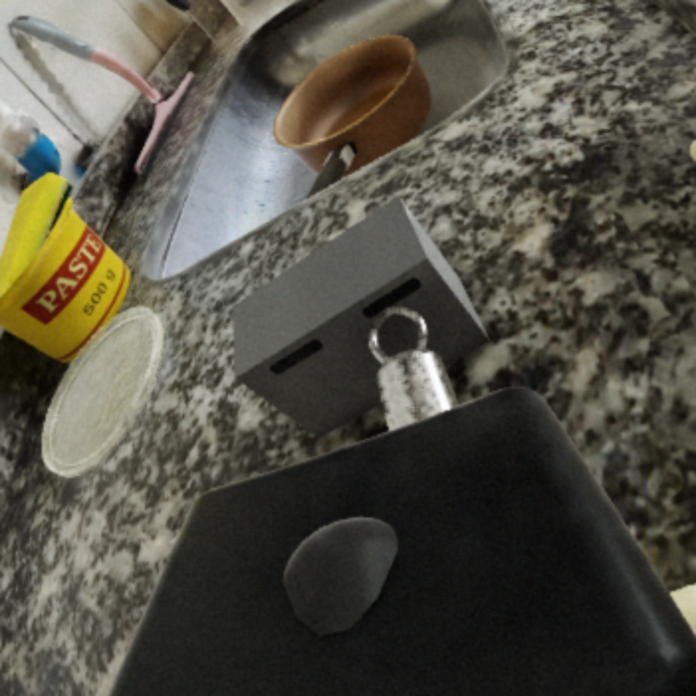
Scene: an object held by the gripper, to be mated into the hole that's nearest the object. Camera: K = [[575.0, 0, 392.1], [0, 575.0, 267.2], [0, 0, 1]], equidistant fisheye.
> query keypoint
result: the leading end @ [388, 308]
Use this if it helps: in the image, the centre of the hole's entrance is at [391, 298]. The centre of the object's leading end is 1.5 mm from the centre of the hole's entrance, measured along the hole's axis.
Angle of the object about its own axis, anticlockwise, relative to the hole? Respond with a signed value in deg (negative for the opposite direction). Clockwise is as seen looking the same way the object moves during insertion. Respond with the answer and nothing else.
-13

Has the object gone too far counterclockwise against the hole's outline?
No

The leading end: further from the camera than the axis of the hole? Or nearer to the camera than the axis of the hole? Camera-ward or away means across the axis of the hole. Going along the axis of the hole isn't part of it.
Further

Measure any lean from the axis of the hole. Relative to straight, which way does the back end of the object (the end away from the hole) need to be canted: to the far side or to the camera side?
Camera side
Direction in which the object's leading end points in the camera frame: [-0.23, -0.67, 0.71]
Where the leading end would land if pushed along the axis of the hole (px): [387, 305]
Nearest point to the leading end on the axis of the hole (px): [392, 301]
